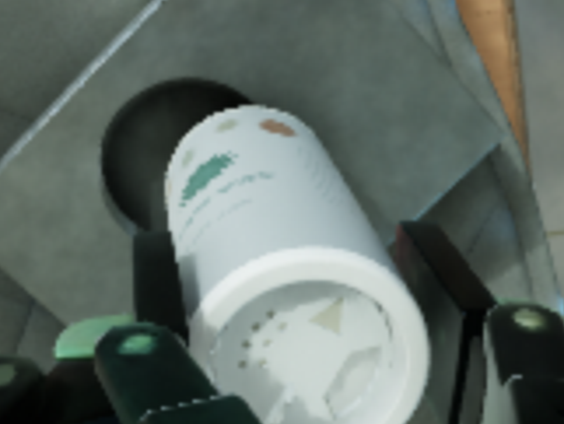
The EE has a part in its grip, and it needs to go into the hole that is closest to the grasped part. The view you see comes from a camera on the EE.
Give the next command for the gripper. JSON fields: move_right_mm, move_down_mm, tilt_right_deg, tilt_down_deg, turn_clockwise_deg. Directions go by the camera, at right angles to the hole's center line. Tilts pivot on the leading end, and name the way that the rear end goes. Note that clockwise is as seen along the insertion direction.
{"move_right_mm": -14.6, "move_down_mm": -3.4, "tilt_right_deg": -1, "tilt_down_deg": -5, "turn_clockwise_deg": 0}
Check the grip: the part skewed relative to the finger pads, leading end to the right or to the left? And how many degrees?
right, 1.4 degrees
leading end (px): x=250, y=187
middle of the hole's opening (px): x=189, y=169
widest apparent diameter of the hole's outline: 184 px
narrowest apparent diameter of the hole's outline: 178 px
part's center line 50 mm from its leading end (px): x=276, y=272
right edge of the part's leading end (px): x=332, y=189
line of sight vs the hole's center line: 13.4 degrees
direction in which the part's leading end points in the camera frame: [0.02, -0.49, 0.87]
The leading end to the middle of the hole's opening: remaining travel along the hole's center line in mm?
Hard to tell from nearly end-on: about 0 to 17 mm. A side view would help.
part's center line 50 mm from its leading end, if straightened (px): x=273, y=250
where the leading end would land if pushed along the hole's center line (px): x=248, y=184
